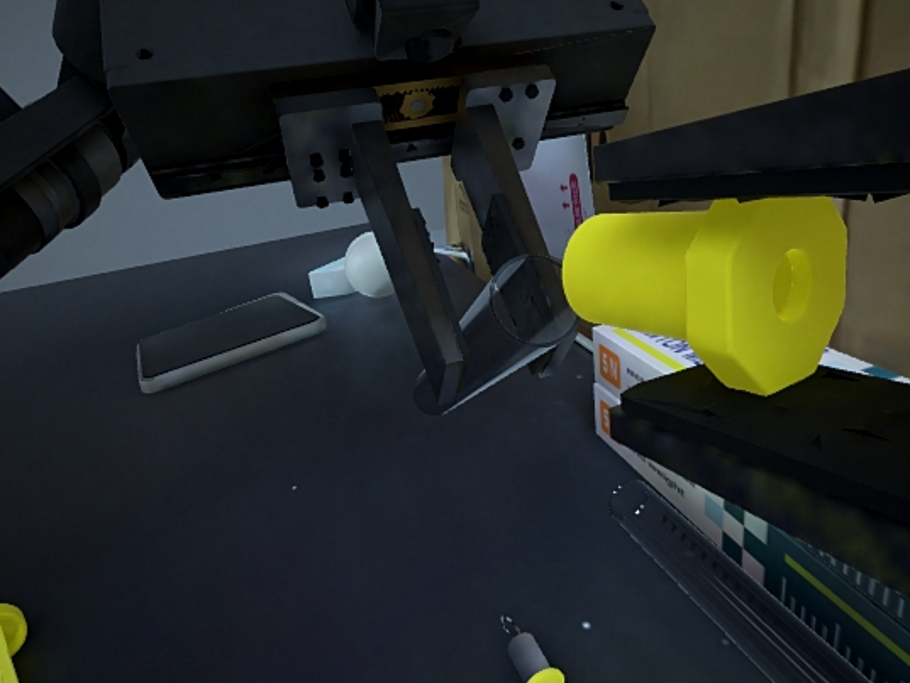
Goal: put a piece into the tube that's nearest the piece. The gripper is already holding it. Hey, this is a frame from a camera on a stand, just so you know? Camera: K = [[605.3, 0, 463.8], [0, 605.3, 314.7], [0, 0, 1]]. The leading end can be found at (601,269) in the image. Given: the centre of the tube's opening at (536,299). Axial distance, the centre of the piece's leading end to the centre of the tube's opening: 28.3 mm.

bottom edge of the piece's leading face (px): (590,322)
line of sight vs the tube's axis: 24°
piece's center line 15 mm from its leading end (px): (687,276)
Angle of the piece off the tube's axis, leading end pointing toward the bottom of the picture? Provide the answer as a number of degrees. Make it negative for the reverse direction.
-19
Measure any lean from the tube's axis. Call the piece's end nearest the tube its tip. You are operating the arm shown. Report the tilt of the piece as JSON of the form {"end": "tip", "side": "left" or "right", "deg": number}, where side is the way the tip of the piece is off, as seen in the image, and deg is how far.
{"end": "tip", "side": "left", "deg": 23}
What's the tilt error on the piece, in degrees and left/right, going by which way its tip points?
23° left
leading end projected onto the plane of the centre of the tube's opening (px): (542,316)
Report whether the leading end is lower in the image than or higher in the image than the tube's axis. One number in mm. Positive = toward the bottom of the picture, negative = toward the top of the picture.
+3
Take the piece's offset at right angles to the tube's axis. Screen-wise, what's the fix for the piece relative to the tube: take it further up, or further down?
Take it further up on the screen.
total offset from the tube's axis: 3 mm
